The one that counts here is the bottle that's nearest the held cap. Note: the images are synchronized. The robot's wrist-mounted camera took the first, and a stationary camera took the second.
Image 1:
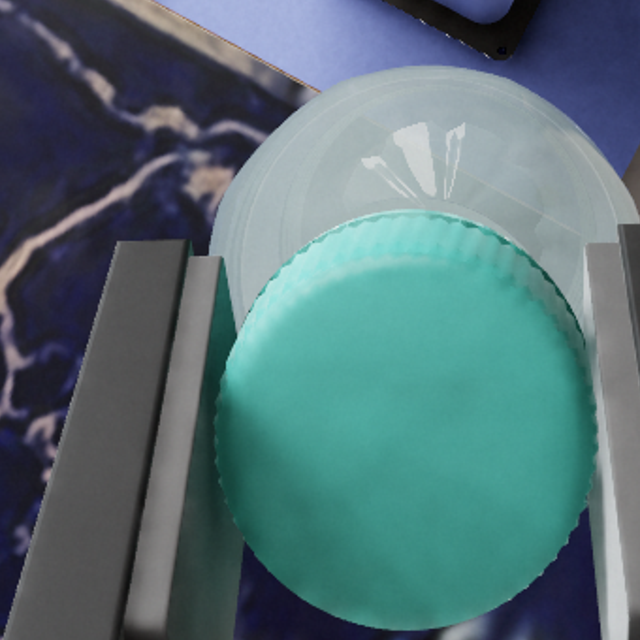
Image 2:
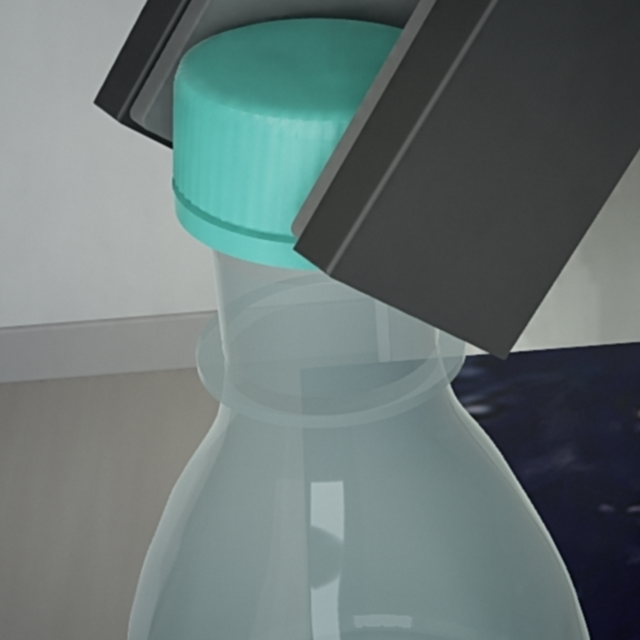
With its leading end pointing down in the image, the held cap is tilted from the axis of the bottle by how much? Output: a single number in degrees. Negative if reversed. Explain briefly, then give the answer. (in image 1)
Leading end at [412, 386]
10 mm back along its center line: [407, 418]
If it were straight, that would be at [407, 407]
The difference has a component of 11.3 px down in the image
At about 11.8 px/mm, that's 11.3 / 11.8 = 1.0 mm
Its rear end leans asin(1.0 / 10) = 6° that way, so its leading end points up in the image
=> -6

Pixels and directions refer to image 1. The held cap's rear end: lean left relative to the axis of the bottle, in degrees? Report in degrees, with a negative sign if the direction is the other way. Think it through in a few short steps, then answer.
Leading end at [412, 386]
10 mm back along its center line: [407, 418]
If it were straight, that would be at [407, 407]
The difference has a component of 0.1 px right
At about 11.47 px/mm, that's 0.1 / 11.47 = 0.0 mm
Its rear end leans asin(0.0 / 10) = 0° that way
=> 0

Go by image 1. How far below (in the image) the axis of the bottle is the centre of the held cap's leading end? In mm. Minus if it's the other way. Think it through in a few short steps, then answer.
Leading end at [412, 386], bottle at [412, 351]
Gap along the axis ≈ 17.2 mm
Pushed straight on, it lands at [417, 357]
Its miss has a component of 6.1 px down in the image
Scale that way ≈ 9.73 px/mm
Offset = 6.1 / 9.73 = 0.6 mm
=> 0.6
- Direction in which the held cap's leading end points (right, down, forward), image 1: [0.02, 0.02, 1.00]
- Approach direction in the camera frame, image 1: [0.02, 0.11, 0.99]
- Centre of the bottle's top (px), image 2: [330, 336]
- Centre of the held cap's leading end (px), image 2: [322, 203]
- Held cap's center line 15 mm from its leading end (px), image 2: [323, 78]
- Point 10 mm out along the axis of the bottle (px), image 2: [324, 262]
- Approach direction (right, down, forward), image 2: [0.05, 0.84, 0.54]
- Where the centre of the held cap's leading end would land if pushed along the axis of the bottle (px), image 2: [332, 332]
